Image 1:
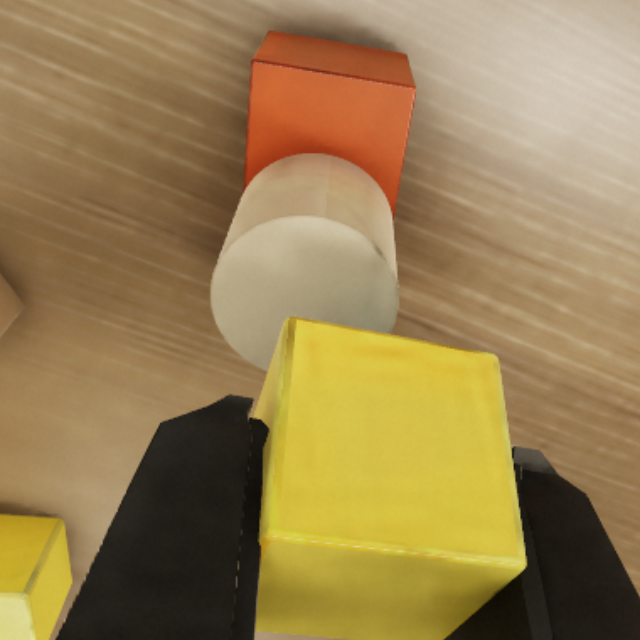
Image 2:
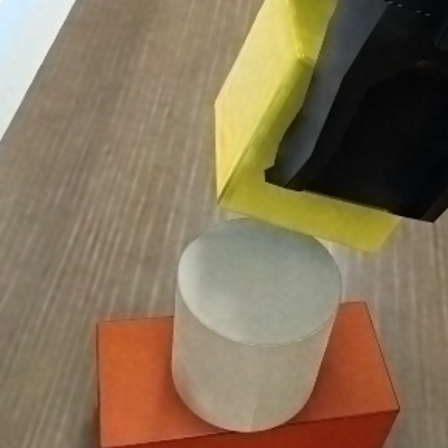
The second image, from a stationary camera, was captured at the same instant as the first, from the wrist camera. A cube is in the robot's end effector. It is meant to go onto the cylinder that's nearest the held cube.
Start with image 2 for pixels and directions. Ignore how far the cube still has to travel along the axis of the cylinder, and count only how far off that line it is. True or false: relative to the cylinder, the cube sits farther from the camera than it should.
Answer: True

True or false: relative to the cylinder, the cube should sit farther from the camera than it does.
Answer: False

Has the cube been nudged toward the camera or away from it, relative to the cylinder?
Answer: Away from it

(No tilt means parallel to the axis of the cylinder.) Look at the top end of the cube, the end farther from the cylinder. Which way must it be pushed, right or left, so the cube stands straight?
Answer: Left

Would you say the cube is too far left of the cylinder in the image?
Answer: No

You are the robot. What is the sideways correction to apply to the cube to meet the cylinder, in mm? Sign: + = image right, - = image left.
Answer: -2 mm

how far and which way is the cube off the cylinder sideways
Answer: 2 mm right

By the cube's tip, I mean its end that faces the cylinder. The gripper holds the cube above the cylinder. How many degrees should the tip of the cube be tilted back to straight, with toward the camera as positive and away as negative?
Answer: -8°
